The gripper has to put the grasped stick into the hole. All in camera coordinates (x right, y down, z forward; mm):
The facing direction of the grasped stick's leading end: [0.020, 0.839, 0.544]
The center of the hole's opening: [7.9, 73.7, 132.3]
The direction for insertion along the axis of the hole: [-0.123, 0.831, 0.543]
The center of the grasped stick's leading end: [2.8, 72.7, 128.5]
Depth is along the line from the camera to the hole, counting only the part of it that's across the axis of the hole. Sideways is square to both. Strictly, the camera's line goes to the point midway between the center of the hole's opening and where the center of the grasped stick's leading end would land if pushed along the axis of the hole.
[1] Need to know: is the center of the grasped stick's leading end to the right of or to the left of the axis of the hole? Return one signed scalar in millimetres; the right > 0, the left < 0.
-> -4.4

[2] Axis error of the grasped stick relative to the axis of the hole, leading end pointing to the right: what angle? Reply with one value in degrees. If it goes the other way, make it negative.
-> 8

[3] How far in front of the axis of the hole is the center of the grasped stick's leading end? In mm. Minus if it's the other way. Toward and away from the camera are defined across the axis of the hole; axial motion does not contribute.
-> 4.1
